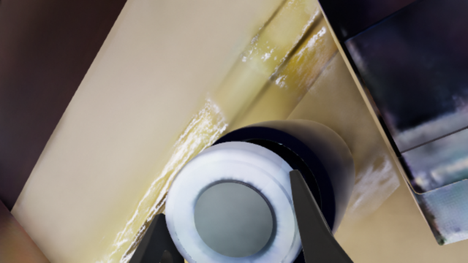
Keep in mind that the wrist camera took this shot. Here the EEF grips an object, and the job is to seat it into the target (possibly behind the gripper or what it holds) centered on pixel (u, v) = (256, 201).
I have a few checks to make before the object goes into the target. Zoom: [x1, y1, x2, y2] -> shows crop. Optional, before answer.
[160, 53, 370, 263]
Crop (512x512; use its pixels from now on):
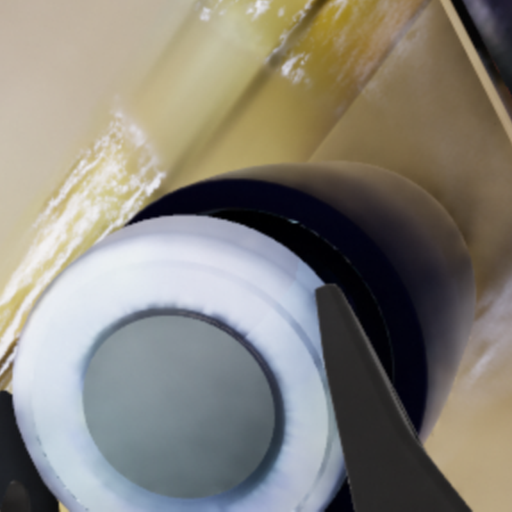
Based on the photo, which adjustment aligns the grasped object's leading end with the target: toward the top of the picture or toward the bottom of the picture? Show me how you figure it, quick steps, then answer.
Leading end at (192, 373), target at (235, 362)
Gap along the axis ≈ 15.8 mm
Pushed straight in, it lands at (221, 354)
Its miss has a component of 6.1 px toward the top of the picture
Scale that way ≈ 4.9 px/mm
Offset = 6.1 / 4.9 = 1.2 mm
=> Down
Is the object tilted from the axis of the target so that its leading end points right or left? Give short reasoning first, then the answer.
Leading end at (192, 373)
10 mm back along its center line: (181, 397)
If it were straight, that would be at (170, 387)
The difference has a component of 10.1 px right
At about 5.36 px/mm, that's 10.1 / 5.36 = 1.9 mm
Its rear end leans asin(1.9 / 10) = 11° that way, so its leading end points left
=> Left
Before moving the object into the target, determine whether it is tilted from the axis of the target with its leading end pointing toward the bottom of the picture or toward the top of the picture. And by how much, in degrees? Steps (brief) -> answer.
Leading end at (192, 373)
10 mm back along its center line: (181, 397)
If it were straight, that would be at (170, 387)
The difference has a component of 9.2 px toward the bottom of the picture
At about 5.75 px/mm, that's 9.2 / 5.75 = 1.6 mm
Its rear end leans asin(1.6 / 10) = 9° that way, so its leading end points toward the top of the picture
=> Up, 9°
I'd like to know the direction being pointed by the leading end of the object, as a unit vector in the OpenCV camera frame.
[0.21, -0.19, 0.96]
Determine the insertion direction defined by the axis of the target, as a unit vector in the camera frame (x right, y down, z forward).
[0.39, -0.03, 0.92]
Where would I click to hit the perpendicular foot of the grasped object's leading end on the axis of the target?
(207, 382)
